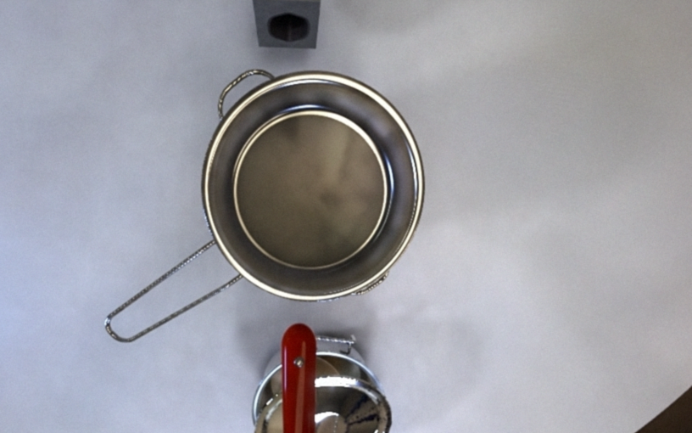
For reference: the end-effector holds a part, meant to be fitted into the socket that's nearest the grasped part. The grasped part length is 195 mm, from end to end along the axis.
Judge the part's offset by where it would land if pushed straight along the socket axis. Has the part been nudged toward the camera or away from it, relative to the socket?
Away from it

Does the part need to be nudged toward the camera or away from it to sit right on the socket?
Toward it

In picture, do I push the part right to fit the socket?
No

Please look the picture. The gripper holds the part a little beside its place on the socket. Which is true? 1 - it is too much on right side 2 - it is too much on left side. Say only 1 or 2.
1
